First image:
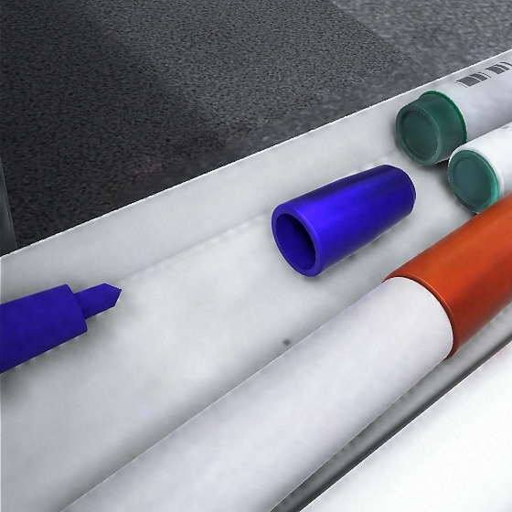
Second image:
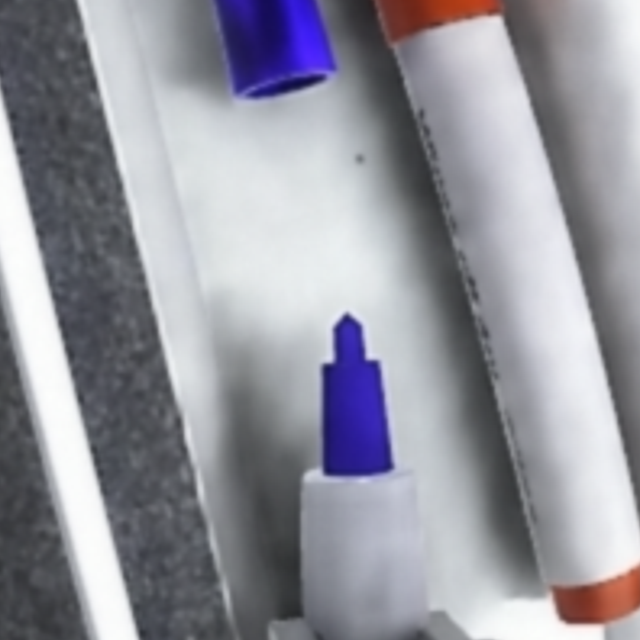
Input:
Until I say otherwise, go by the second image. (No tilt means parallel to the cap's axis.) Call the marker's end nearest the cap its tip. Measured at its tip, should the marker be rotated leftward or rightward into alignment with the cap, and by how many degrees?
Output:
Leftward, 8.6°
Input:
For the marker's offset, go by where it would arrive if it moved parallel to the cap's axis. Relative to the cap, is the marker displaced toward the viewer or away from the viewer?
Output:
Toward the viewer
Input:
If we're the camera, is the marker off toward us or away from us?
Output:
toward us
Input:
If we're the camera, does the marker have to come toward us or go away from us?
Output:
away from us
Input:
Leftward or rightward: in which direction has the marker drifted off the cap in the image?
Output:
Rightward
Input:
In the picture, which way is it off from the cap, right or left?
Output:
right
